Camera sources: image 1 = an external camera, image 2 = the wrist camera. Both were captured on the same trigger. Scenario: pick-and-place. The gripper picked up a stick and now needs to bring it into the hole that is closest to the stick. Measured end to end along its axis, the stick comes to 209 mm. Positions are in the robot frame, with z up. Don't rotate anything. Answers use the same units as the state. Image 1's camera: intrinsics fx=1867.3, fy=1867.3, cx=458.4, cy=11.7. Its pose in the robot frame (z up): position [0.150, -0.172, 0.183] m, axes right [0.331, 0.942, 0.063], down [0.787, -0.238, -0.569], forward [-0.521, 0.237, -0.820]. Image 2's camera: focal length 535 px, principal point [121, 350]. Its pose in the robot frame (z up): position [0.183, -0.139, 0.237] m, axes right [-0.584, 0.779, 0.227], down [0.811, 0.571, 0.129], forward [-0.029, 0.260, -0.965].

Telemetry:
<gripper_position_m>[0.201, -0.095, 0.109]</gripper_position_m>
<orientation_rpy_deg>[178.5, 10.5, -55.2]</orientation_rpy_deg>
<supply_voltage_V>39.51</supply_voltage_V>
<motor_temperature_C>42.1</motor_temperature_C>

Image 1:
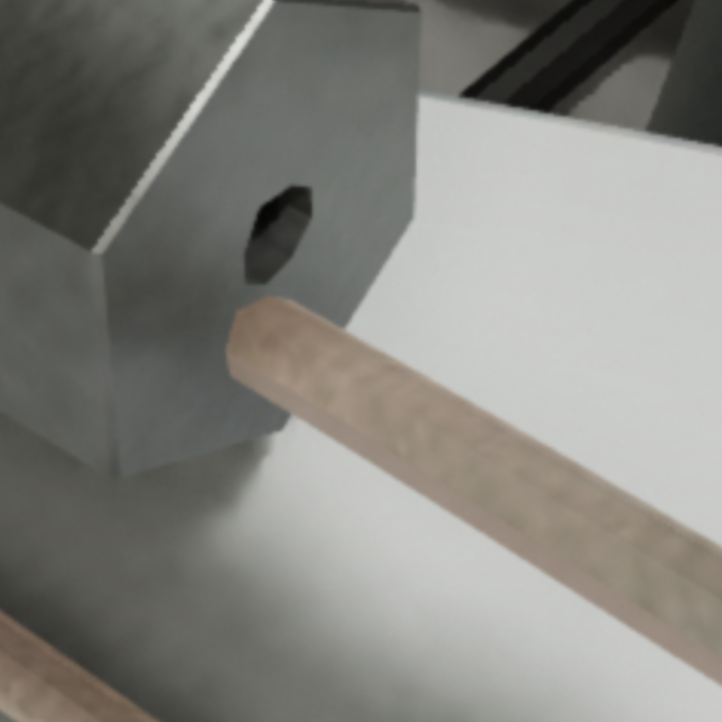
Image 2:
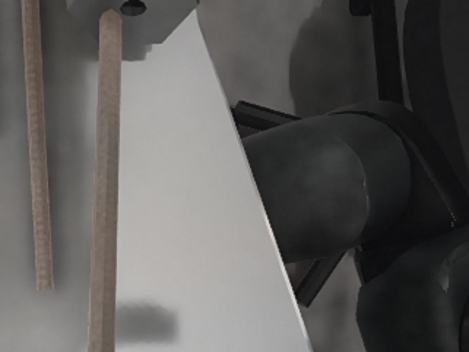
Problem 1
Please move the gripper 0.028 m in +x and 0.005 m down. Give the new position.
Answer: [0.229, -0.095, 0.104]
